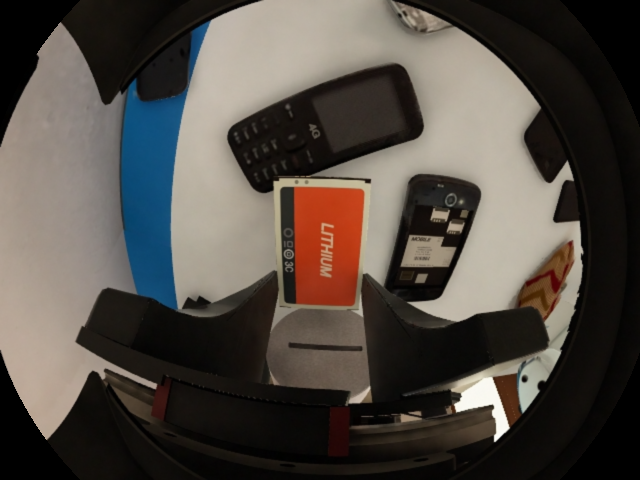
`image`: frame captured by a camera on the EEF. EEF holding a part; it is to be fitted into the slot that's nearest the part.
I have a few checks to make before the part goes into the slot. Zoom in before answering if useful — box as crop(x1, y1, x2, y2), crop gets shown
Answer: crop(170, 70, 470, 370)
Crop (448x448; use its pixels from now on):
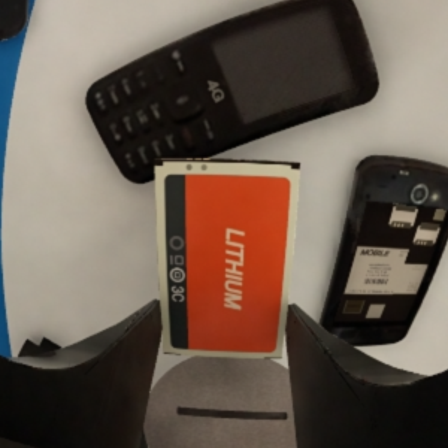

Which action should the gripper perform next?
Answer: Swing the part's back end 2 degrees right and 13 degrees towards the camera, pivoting on its leading end. Shift the part 7.1 mm right and 14.2 mm towards the camera. Then slide it straight in.

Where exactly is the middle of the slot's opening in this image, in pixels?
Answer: (232, 414)

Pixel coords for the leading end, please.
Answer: (222, 354)

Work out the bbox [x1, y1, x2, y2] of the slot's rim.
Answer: [175, 406, 287, 419]

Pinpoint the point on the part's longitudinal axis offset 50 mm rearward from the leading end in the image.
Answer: (224, 252)

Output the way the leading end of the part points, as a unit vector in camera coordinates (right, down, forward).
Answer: [-0.02, 0.94, 0.34]

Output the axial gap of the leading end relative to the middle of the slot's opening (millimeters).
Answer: 29.6 mm

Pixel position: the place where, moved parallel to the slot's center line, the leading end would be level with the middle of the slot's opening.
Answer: (220, 390)

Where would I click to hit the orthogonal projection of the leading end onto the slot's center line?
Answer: (236, 380)
